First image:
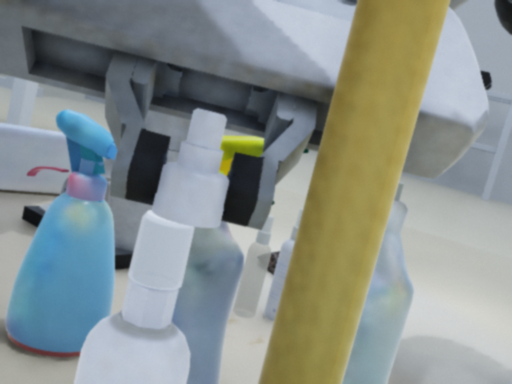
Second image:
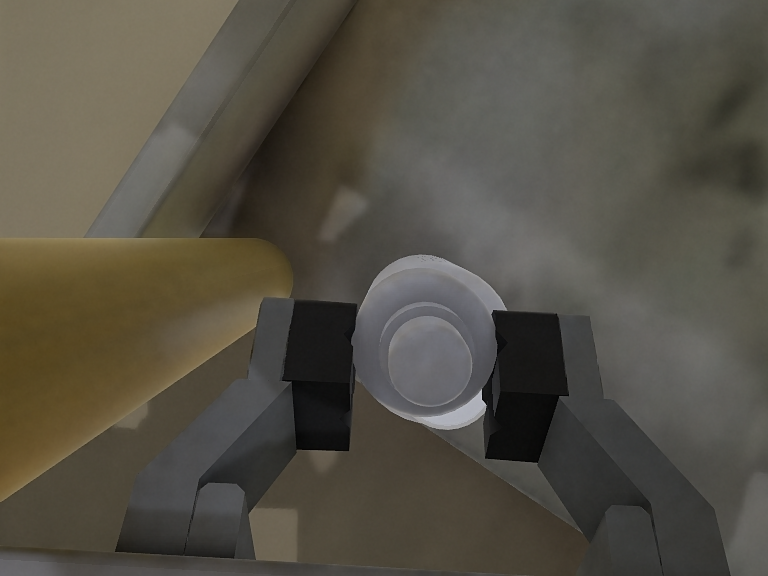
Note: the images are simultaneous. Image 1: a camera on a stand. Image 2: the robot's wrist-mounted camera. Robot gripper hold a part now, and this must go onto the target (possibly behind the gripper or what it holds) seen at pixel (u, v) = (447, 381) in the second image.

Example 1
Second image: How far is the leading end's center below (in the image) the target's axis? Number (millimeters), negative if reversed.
-8.5
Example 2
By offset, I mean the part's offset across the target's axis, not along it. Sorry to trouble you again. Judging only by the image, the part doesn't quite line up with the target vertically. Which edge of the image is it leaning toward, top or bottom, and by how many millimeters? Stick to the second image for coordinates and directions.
Top, 8.5 mm
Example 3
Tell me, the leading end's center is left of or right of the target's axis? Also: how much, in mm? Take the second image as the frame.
Left, 4.7 mm
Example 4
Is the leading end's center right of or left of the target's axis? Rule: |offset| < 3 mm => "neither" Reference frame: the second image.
Left
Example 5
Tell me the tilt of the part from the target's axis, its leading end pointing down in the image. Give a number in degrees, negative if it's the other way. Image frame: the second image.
0
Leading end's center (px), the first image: [186, 217]
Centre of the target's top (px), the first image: [169, 216]
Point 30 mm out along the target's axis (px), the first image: [190, 127]
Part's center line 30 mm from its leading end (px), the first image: [208, 124]
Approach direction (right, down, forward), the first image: [-0.25, 0.96, 0.14]
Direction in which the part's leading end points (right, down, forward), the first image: [-0.24, 0.96, 0.14]
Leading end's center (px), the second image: [420, 333]
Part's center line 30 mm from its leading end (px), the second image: [429, 361]
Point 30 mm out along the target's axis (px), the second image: [462, 420]
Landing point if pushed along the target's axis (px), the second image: [420, 331]
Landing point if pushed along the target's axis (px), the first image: [184, 225]
